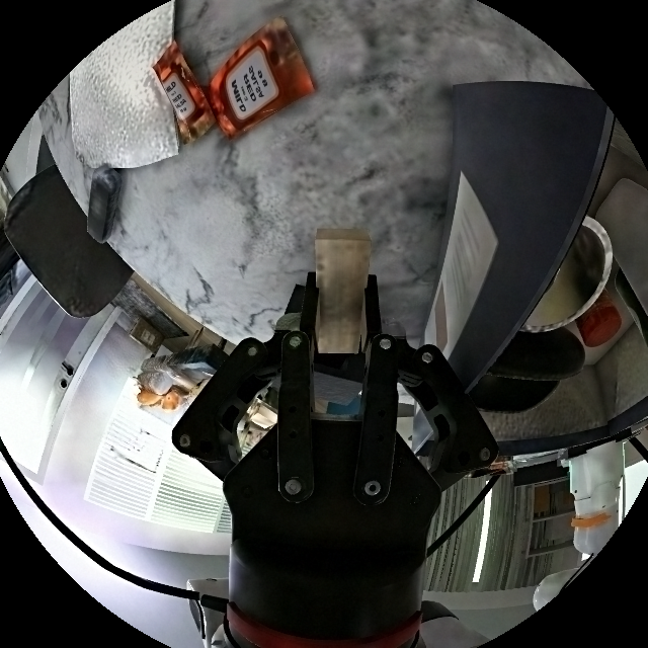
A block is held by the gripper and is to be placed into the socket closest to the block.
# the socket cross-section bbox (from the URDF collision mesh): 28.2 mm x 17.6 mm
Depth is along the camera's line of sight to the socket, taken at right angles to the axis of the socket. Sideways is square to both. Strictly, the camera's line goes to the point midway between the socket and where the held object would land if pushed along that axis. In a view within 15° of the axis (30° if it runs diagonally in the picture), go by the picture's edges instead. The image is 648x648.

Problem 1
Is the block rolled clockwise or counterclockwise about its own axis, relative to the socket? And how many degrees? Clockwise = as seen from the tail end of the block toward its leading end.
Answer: Counterclockwise, 9°
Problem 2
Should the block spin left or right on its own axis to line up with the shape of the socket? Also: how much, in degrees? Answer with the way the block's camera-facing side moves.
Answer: Left, 9°
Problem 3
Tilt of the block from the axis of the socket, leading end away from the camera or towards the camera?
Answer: Towards
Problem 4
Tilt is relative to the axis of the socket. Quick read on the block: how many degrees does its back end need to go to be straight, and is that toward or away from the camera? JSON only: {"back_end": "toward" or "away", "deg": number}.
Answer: {"back_end": "toward", "deg": 8}
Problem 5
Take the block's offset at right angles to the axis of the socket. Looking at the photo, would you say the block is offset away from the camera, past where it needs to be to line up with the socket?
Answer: No
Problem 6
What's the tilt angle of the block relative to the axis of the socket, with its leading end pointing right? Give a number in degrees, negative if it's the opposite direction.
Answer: 15
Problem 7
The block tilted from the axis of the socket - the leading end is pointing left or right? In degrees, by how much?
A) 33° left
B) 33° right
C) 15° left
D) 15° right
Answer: D
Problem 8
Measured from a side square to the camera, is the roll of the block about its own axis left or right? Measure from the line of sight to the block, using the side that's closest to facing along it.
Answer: Right
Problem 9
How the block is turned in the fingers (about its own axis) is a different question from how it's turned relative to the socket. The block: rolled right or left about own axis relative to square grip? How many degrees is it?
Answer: Right, 2°
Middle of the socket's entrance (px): [330, 356]
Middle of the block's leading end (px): [338, 345]
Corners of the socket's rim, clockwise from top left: [315, 342], [349, 351], [346, 371], [309, 361]
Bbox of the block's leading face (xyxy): [318, 337, 358, 353]
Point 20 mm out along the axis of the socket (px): [336, 343]
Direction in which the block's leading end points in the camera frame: [0.01, 0.74, 0.67]
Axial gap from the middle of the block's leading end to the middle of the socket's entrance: 27.7 mm
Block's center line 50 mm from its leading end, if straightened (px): [361, 294]
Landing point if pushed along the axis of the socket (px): [329, 363]
